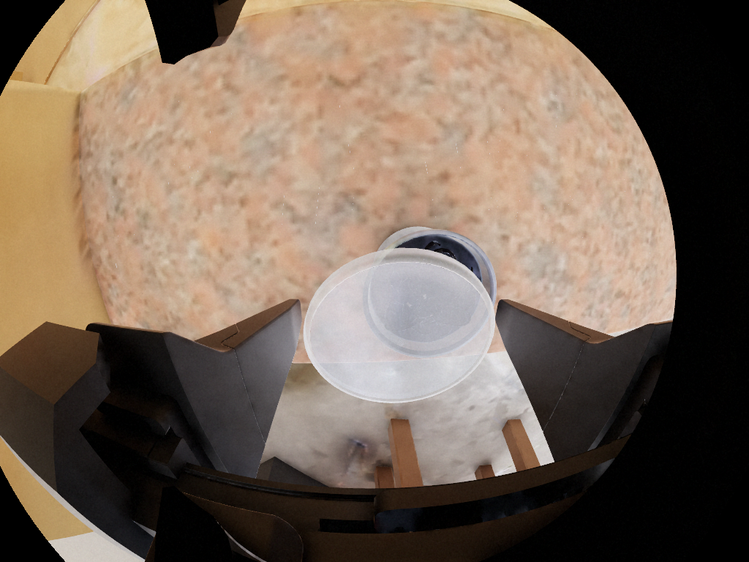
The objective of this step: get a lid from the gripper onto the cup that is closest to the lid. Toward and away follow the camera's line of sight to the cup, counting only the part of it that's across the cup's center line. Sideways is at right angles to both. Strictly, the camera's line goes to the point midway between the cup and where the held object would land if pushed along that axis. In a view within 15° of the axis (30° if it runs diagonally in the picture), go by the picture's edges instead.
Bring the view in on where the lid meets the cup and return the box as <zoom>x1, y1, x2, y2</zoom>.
<zoom>160, 90, 560, 490</zoom>
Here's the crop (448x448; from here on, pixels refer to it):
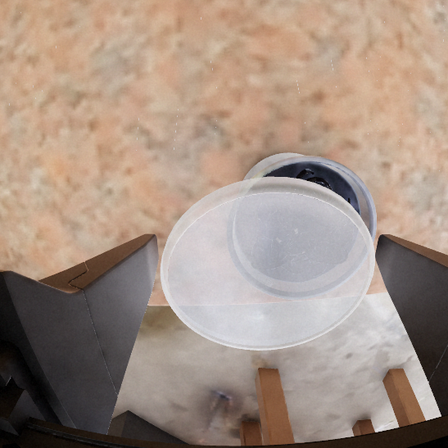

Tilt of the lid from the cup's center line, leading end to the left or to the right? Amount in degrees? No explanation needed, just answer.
Right, 4.3°

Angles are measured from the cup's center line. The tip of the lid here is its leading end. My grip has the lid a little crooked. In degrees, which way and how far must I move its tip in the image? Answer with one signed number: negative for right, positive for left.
4.3°

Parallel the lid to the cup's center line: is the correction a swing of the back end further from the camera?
No

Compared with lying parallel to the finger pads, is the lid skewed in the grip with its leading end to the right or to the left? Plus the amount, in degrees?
Left, 0.4°

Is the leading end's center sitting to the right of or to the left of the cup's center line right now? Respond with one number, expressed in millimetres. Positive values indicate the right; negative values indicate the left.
-21.0

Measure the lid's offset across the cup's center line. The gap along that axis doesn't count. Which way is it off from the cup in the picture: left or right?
Left

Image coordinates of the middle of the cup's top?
(305, 235)

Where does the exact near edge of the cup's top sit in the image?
(278, 161)

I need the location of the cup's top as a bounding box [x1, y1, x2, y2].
[227, 156, 377, 300]

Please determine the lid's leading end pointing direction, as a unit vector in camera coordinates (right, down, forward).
[-0.02, -0.50, 0.87]

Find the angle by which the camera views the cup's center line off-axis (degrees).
26.4°

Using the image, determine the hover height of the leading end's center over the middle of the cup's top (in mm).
38.1 mm

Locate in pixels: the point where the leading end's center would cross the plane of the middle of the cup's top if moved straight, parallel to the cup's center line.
(260, 236)

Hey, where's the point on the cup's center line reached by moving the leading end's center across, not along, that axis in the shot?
(325, 272)

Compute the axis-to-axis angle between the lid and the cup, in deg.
10.7°
